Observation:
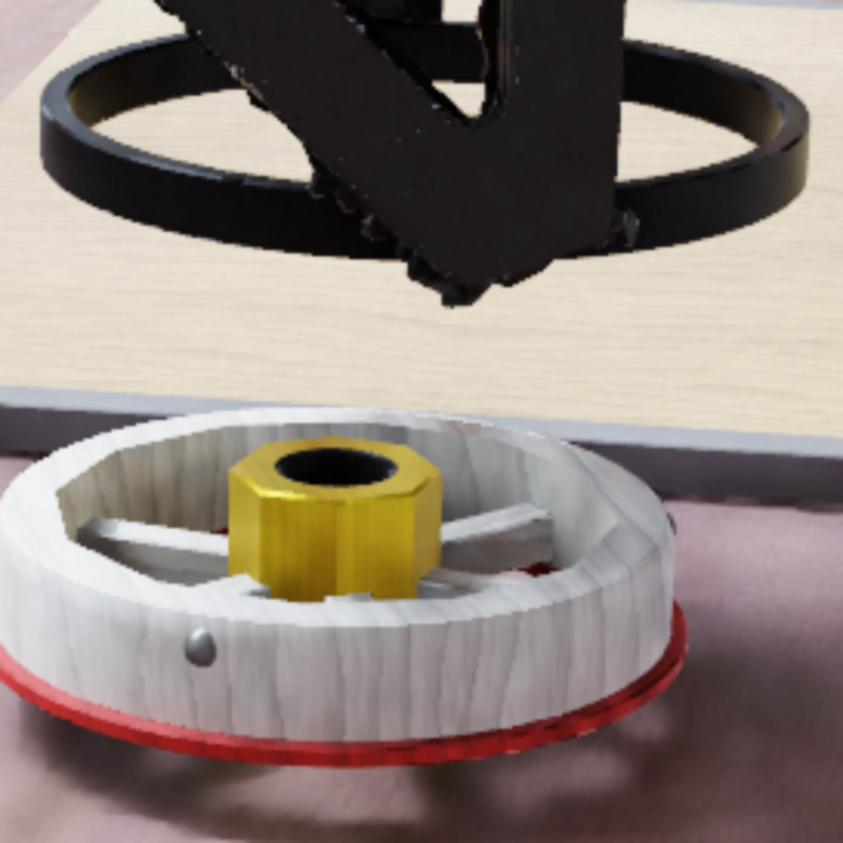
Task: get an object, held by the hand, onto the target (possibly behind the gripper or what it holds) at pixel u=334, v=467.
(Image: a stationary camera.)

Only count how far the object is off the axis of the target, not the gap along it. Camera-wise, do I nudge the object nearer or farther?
nearer
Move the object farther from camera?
No
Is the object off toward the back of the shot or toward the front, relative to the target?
Toward the back
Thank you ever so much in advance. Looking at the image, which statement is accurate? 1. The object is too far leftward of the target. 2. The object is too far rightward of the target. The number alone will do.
2
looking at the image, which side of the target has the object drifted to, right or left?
right
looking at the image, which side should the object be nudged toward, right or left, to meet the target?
left
